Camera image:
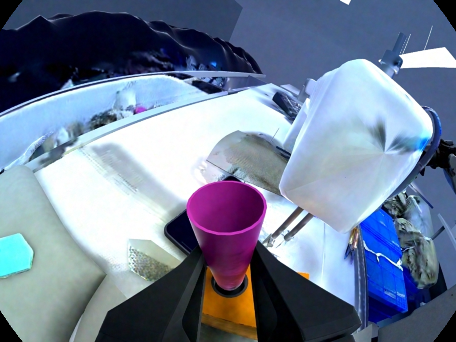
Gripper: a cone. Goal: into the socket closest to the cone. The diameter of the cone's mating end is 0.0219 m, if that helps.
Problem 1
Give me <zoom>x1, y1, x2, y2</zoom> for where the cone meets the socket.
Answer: <zoom>180, 230, 280, 330</zoom>
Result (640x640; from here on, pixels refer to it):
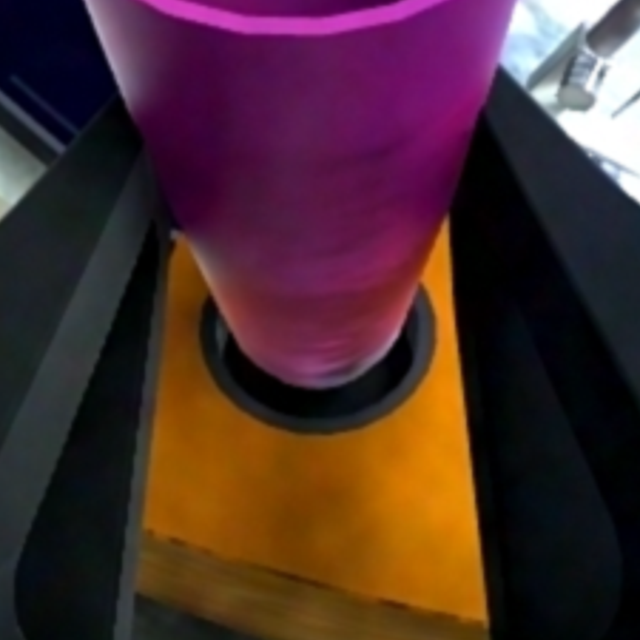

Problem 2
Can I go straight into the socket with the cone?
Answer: Yes. It's lined up and straight, so slide it straight in.

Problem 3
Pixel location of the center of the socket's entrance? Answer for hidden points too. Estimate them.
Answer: (318, 328)

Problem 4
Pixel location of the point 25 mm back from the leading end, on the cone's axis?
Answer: (314, 238)

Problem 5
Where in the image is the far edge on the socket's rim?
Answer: (320, 243)

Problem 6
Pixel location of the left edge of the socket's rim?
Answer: (216, 324)

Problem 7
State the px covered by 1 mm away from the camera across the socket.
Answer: 7.0

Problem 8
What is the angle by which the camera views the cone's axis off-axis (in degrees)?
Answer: 24

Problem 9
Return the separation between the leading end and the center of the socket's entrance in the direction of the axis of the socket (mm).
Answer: 1

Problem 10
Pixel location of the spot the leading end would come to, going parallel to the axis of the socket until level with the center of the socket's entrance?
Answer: (316, 331)

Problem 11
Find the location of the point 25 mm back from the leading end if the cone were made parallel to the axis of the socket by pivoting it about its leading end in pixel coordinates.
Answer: (318, 239)
